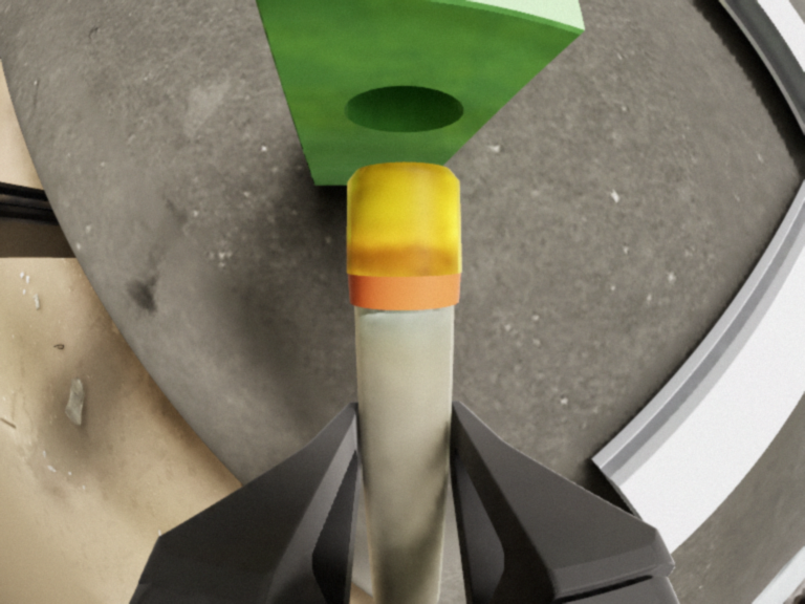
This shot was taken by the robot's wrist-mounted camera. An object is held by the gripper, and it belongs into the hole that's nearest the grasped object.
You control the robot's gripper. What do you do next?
Swing the object's rear end 5° closer to the camera, pivoting on its leading end. Move the object 3.2 mm closer to the camera. Then slide it straight in.
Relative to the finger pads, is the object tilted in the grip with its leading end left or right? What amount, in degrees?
0°
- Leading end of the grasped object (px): (403, 171)
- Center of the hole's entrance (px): (403, 112)
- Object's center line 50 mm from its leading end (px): (404, 363)
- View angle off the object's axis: 80°
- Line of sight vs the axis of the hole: 66°
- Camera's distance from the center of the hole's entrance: 10.1 cm
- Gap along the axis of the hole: 15.1 mm
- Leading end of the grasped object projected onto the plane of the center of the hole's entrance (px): (403, 116)
